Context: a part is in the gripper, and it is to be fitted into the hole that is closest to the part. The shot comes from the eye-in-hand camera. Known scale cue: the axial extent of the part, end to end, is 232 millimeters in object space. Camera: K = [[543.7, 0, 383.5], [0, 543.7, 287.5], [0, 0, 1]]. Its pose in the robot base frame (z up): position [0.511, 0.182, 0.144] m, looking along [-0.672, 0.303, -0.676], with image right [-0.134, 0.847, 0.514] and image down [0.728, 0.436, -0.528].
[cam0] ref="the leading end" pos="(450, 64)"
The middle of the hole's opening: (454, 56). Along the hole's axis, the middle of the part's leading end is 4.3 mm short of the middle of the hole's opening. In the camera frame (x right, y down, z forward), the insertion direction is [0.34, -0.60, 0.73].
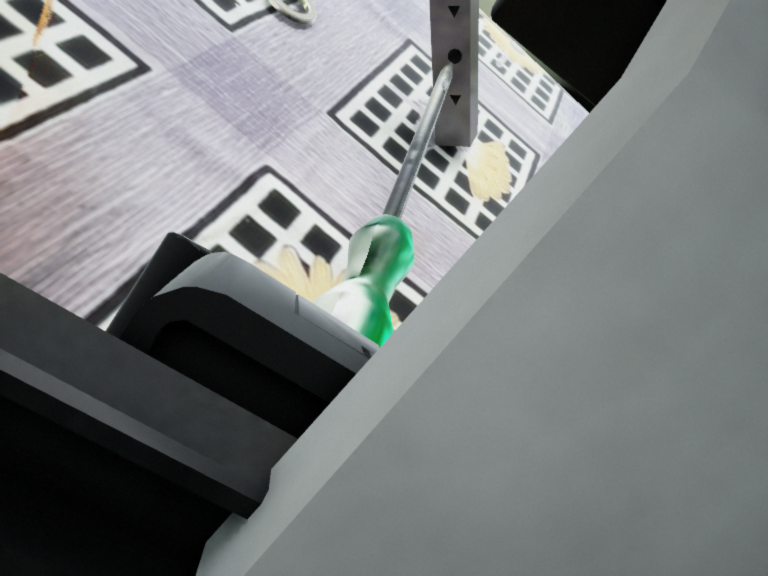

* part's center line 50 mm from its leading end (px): (432, 104)
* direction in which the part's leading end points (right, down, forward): [0.24, -0.65, 0.72]
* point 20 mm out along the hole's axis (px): (444, 68)
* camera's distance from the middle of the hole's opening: 30.0 cm
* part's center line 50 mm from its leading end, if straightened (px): (421, 98)
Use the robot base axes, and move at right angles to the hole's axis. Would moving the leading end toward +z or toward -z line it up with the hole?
+z
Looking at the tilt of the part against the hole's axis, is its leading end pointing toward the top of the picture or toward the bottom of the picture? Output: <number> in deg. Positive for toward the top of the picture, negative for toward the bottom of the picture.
3
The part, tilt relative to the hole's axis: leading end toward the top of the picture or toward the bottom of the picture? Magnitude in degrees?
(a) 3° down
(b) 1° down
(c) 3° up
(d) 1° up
c
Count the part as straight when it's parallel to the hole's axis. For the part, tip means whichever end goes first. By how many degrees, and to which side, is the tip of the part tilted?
6° to the left
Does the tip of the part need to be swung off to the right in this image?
Yes.
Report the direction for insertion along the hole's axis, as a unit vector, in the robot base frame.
[-0.97, 0.25, 0.00]
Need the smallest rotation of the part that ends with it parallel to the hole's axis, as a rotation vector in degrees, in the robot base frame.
[0, 1, -6]
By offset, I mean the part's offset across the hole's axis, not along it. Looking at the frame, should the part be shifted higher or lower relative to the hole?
Higher
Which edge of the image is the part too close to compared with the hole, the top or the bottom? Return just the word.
bottom
